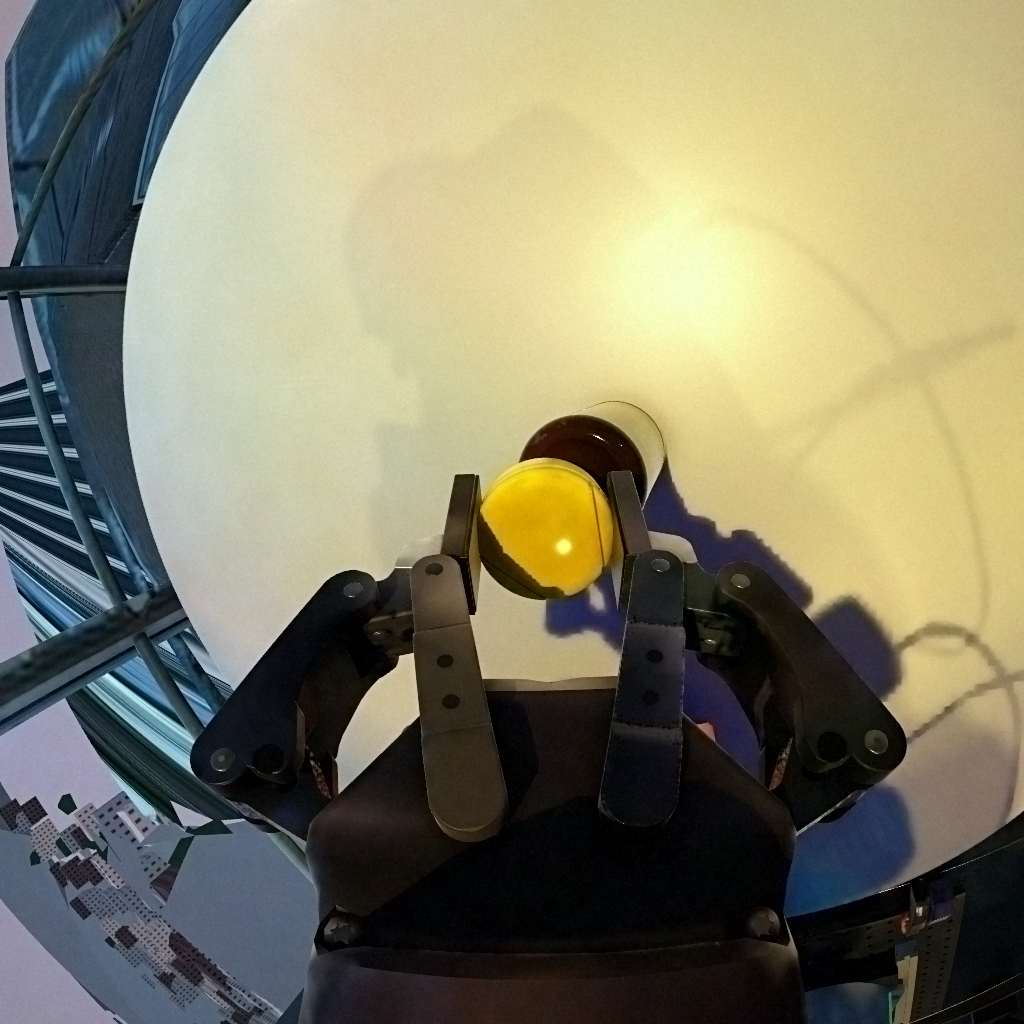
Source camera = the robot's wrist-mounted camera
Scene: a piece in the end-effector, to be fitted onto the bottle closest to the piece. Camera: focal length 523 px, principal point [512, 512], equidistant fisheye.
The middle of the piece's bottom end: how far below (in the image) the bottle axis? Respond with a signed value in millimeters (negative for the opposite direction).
4
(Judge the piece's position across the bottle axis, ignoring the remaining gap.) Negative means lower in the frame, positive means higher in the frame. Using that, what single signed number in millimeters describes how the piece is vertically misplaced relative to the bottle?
-4 mm
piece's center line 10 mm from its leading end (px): [545, 531]
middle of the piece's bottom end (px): [545, 521]
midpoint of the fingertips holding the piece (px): [543, 498]
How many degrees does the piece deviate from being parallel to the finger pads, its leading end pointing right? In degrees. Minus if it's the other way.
1.0
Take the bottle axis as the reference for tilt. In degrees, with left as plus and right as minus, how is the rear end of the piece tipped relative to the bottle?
-17.5°
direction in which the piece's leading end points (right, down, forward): [0.06, -0.28, 0.96]
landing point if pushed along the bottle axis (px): [555, 511]
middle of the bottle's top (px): [561, 499]
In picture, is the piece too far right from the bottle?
No
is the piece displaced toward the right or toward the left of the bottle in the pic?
toward the left
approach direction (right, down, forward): [0.36, -0.27, 0.89]
